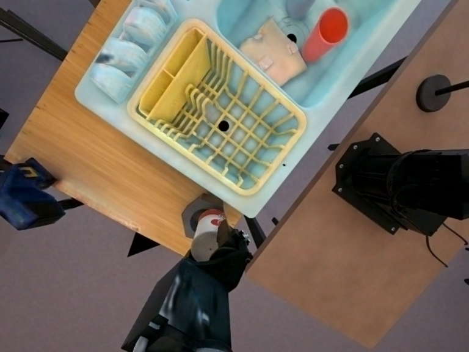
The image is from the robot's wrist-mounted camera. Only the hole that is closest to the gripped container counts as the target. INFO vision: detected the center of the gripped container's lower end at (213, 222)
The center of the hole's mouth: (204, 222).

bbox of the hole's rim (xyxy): [190, 208, 218, 235]
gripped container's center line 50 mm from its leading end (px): (211, 244)
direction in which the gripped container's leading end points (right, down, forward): [-0.10, -0.22, 0.97]
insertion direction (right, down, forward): [-0.10, -0.14, 0.98]
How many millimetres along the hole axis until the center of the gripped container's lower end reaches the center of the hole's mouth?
Can't tell exactly from this far: about 11 to 37 mm. A closer look would settle it.
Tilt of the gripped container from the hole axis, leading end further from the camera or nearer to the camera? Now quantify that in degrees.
nearer, 4 degrees
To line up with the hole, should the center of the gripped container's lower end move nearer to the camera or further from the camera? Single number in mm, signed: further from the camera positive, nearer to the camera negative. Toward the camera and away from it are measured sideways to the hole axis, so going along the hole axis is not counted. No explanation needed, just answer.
9.5
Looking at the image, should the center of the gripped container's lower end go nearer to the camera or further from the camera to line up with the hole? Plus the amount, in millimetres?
further, 9.5 mm
